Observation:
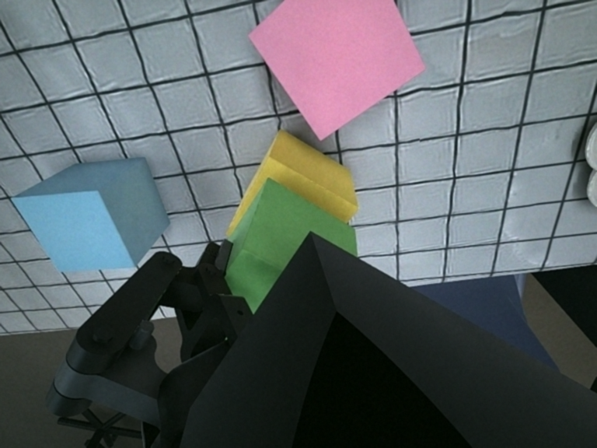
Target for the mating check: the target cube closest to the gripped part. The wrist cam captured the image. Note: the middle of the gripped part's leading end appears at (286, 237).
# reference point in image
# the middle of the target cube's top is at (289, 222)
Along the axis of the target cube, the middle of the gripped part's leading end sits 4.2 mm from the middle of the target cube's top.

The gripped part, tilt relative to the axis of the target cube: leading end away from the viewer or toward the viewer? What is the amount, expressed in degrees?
4 degrees toward

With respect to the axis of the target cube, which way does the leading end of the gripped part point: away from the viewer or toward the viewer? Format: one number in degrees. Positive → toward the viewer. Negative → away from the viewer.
4

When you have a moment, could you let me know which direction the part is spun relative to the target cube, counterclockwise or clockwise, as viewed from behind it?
Clockwise

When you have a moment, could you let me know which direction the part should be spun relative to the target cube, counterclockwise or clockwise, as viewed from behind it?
Counterclockwise

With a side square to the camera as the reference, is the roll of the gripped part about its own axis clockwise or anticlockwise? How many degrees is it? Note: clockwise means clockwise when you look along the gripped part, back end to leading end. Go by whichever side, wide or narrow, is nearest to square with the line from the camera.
22 degrees clockwise

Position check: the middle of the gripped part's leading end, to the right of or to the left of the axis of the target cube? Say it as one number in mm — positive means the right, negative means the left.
-0.5

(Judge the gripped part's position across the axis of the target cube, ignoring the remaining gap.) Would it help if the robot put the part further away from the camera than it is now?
No

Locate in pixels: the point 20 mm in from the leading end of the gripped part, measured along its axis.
(282, 255)

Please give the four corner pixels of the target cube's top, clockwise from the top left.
(268, 156), (360, 208), (306, 275), (224, 234)

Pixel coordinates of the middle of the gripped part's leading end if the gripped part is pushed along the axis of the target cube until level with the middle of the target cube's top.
(286, 234)

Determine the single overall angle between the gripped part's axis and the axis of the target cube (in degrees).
4
